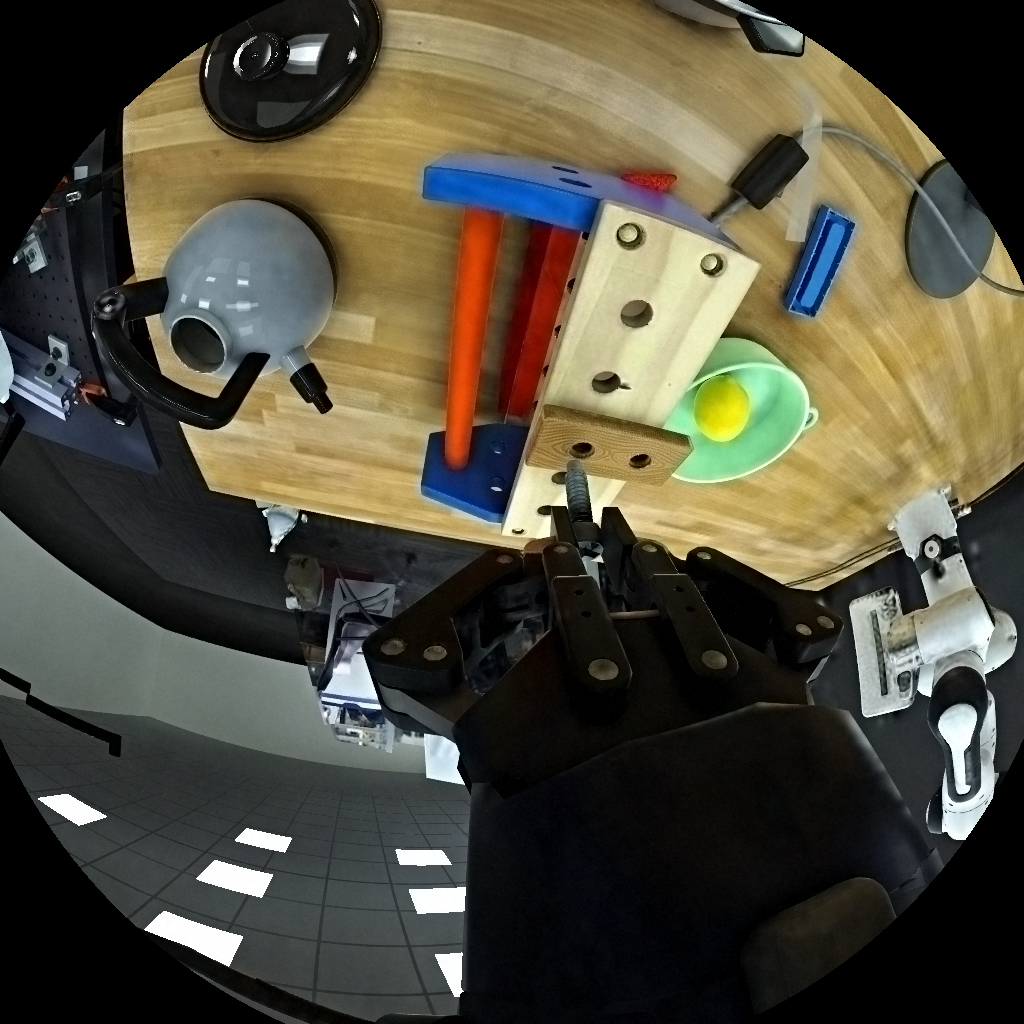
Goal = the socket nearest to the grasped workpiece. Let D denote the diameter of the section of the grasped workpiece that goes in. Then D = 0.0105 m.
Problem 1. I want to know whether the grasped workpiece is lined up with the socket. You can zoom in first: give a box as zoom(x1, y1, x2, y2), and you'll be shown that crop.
zoom(510, 410, 640, 540)
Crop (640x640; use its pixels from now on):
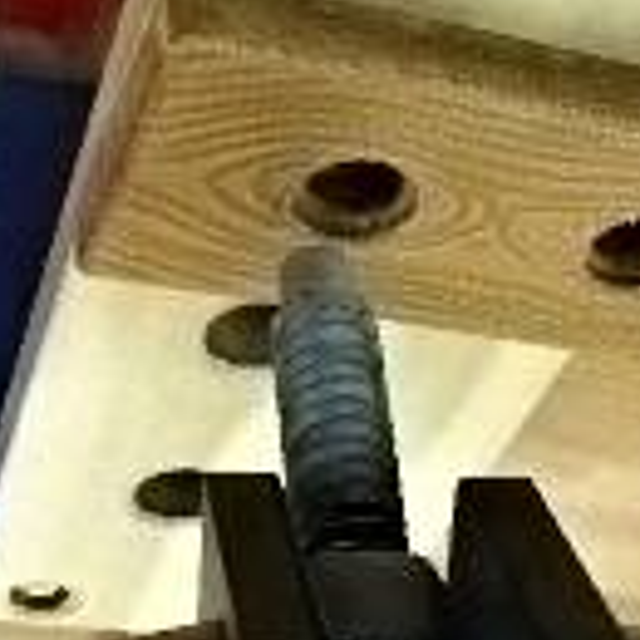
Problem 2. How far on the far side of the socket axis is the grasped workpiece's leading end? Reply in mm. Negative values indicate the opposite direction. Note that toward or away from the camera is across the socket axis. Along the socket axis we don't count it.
-2.1
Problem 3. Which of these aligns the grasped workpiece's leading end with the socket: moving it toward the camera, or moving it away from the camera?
Away
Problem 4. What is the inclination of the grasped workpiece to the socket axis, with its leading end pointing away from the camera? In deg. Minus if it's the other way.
+6.3
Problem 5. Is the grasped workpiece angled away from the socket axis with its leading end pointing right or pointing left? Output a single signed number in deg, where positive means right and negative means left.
-0.7
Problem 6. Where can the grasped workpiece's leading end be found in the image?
[316, 270]
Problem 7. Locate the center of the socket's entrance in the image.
[354, 202]
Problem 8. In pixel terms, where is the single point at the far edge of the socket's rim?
[359, 239]
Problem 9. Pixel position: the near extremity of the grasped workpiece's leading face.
[312, 243]
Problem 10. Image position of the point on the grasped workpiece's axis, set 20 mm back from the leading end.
[334, 417]
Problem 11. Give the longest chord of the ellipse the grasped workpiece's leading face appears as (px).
80
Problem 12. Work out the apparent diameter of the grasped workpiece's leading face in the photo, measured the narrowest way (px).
55
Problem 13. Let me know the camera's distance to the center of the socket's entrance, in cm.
20.9 cm
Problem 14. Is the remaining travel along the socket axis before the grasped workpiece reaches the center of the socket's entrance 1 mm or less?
No
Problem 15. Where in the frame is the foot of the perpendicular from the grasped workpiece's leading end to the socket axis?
[365, 277]
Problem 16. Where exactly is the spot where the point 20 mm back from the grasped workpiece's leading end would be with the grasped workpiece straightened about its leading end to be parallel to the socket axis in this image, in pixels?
[333, 430]
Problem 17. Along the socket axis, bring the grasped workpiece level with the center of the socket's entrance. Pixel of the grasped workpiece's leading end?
[307, 195]
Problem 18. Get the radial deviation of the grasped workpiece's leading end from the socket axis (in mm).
5.5
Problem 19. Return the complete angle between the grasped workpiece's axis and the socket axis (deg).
6.3
